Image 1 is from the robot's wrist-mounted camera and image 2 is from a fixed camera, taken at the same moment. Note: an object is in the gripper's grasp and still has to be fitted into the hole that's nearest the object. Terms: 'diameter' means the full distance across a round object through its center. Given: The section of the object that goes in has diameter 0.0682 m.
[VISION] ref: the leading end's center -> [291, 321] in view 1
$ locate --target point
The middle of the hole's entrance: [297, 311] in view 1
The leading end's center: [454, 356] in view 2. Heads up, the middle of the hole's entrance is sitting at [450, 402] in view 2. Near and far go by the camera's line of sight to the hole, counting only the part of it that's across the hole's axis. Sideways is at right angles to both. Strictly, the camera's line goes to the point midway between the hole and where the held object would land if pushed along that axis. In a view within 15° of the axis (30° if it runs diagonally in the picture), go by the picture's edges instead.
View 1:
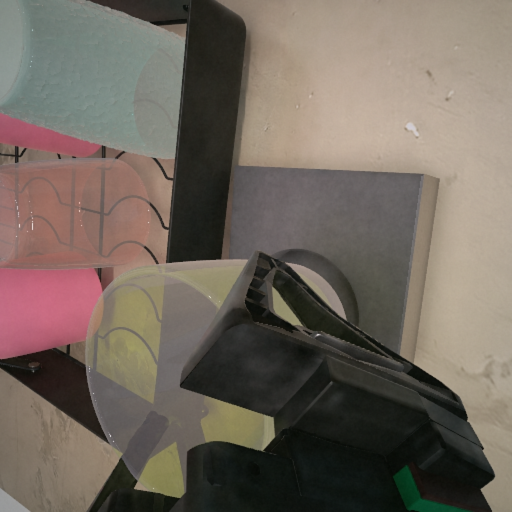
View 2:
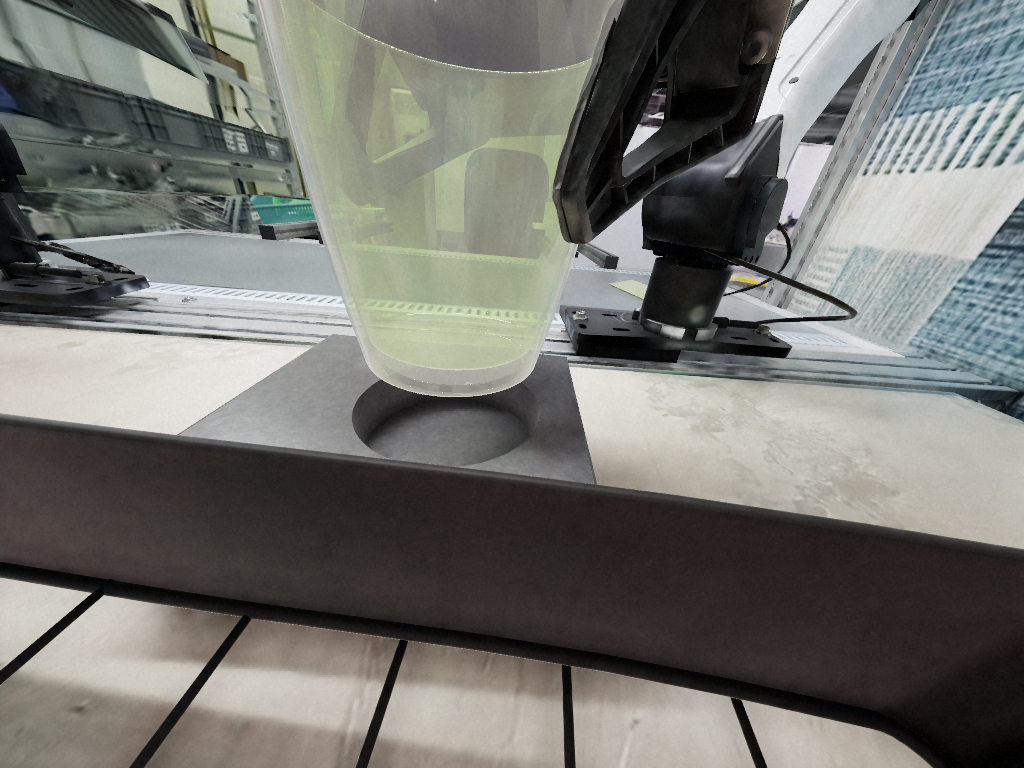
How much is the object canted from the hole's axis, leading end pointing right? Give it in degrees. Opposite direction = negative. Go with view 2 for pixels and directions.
-1.3
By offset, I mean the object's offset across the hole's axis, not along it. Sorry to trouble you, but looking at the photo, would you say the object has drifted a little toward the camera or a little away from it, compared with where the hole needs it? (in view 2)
away
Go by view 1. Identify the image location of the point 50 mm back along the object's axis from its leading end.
[235, 352]
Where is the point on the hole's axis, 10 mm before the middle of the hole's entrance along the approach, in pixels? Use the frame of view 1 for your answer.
[289, 315]
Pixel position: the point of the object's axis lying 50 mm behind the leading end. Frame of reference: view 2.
[457, 205]
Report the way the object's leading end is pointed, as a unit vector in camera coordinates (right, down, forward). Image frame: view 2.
[-0.11, 0.87, 0.49]
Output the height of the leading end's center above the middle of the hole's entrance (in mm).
17.5 mm
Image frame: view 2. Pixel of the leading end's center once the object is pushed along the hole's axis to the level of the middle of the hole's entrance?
[454, 395]
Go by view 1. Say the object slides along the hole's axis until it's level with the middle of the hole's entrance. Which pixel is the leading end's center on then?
[306, 314]
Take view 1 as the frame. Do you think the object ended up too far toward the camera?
Yes
